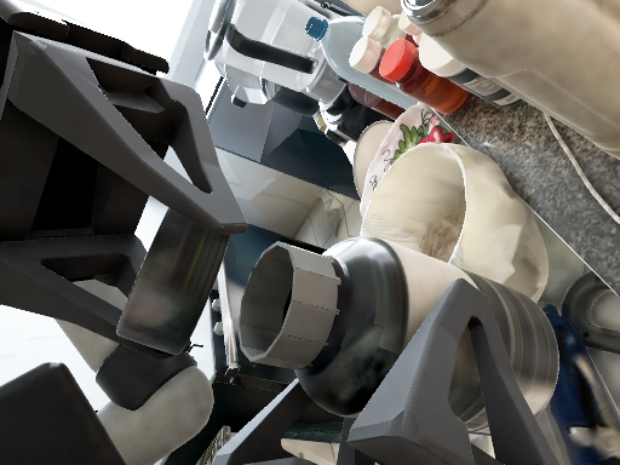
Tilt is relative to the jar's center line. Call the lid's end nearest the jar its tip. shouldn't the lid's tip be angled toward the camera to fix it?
no
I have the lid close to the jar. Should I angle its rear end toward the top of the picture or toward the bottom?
Bottom
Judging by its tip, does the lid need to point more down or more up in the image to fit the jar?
up
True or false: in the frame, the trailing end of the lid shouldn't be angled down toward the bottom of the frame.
False
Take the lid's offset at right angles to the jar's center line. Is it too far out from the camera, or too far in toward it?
Too far out from the camera, 5.4 mm.
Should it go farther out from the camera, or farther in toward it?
Farther in toward the camera, 5.4 mm.
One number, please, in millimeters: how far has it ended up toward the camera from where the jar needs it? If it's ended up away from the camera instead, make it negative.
-5.4 mm
